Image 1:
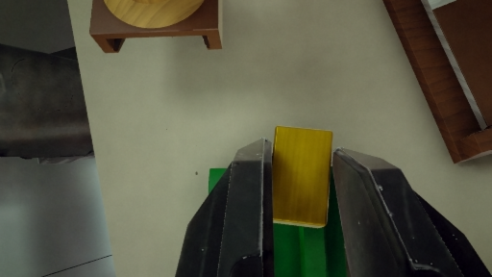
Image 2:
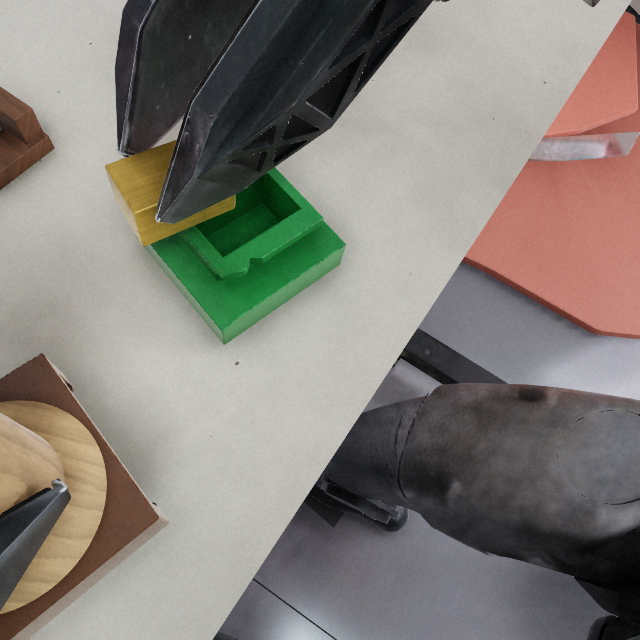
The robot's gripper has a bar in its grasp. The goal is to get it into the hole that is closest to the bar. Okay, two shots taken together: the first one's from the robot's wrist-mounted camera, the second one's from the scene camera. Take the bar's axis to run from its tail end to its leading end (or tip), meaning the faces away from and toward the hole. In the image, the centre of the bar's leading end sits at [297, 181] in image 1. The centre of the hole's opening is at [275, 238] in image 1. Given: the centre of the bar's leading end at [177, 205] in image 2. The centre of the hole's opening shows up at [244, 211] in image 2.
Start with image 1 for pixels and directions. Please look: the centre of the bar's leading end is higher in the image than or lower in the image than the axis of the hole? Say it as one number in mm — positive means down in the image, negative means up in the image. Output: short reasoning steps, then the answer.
Leading end at [297, 181], hole at [275, 238]
Gap along the axis ≈ 8.1 mm
Pushed straight in, it lands at [295, 185]
Its miss has a component of 52.6 px up in the image
Scale that way ≈ 3.21 px/mm
Offset = 52.6 / 3.21 = 16.4 mm
So: -16.4

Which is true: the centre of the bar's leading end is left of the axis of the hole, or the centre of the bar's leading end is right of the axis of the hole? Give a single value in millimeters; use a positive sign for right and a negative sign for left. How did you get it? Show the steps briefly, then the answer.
Leading end at [297, 181], hole at [275, 238]
Gap along the axis ≈ 8.1 mm
Pushed straight in, it lands at [295, 185]
Its miss has a component of 20.9 px right
Scale that way ≈ 3.17 px/mm
Offset = 20.9 / 3.17 = 6.6 mm
So: 6.6

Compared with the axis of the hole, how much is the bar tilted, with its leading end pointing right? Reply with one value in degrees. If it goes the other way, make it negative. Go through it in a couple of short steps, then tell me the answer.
Leading end at [297, 181]
10 mm back along its center line: [299, 176]
If it were straight, that would be at [300, 175]
The difference has a component of 0.7 px left
At about 3.63 px/mm, that's 0.7 / 3.63 = 0.2 mm
Its tail end leans asin(0.2 / 10) = 1° that way, so its leading end points right
So: 1

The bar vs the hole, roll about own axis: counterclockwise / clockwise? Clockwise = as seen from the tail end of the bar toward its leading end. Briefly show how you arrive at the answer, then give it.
Across its leading end, its midline runs from [270, 178] to [323, 184]
Matched to the hole, that would run from [270, 181] to [324, 180]
So it's rolled about 8° clockwise
So: clockwise

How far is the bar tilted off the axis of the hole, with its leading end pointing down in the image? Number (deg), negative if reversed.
-1
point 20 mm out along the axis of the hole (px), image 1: [277, 236]
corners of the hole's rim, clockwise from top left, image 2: [184, 213], [263, 168], [302, 208], [222, 258]
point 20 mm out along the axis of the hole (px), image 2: [243, 162]
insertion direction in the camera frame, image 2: [-0.12, 0.42, 0.90]
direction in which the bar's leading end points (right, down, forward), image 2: [-0.15, 0.41, 0.90]
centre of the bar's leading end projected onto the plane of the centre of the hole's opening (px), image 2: [180, 223]

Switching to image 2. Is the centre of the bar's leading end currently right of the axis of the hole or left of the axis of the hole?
left

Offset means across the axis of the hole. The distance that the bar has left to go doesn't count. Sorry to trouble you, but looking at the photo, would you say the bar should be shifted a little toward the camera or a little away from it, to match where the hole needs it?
away

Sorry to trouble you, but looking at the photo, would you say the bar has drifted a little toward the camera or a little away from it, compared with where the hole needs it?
toward

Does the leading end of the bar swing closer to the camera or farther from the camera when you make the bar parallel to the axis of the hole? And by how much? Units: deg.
0°

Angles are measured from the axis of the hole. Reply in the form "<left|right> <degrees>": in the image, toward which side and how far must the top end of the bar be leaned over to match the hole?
left 2

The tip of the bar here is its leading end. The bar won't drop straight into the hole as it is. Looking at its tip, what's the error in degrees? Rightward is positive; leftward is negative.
-2°
